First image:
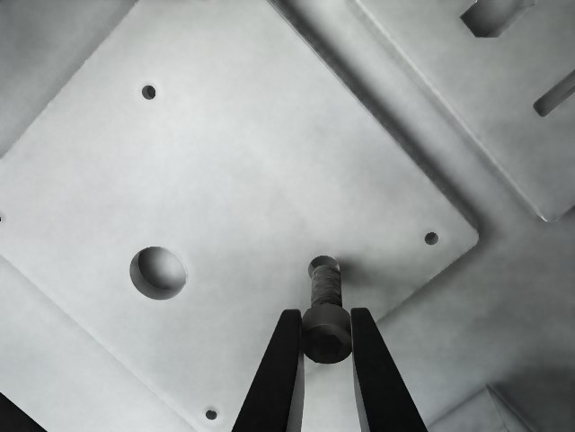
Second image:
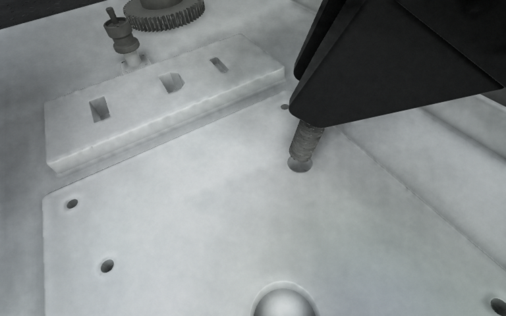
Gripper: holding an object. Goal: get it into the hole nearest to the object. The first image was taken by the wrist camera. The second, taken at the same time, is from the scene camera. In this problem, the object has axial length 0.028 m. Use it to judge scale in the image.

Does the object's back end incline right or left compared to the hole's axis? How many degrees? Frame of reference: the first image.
1° right
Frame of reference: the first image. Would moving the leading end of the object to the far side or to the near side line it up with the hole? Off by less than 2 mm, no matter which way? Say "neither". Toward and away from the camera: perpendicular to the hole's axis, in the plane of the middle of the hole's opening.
neither
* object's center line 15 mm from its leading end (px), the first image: (326, 309)
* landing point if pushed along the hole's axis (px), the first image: (326, 269)
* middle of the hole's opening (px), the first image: (324, 270)
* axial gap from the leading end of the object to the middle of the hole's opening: 4.2 mm
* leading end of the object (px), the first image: (326, 274)
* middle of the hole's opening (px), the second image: (299, 162)
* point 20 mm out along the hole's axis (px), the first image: (323, 300)
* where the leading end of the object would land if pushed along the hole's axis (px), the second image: (299, 160)
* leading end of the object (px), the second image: (299, 153)
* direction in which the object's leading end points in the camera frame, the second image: [-0.12, 0.60, 0.79]
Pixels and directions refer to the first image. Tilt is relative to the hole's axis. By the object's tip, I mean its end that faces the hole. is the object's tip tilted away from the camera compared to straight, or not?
no
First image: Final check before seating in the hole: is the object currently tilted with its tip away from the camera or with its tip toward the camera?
It is tilted with its tip 12° toward the camera.
